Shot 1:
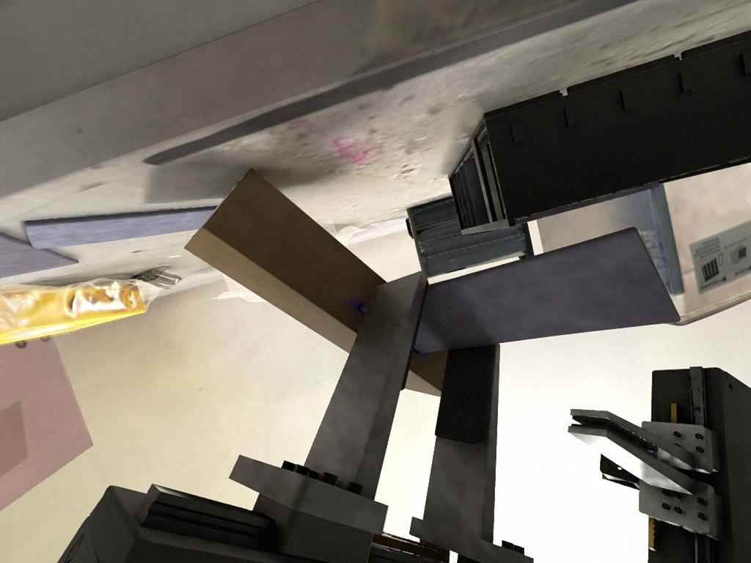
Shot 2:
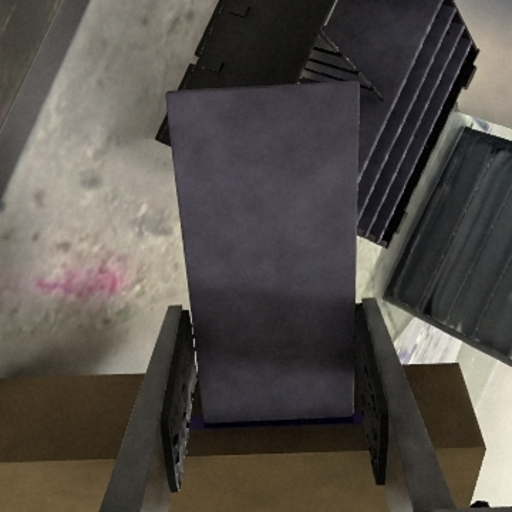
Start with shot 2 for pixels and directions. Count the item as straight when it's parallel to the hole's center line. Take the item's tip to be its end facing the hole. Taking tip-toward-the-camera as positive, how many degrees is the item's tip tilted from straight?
10 degrees
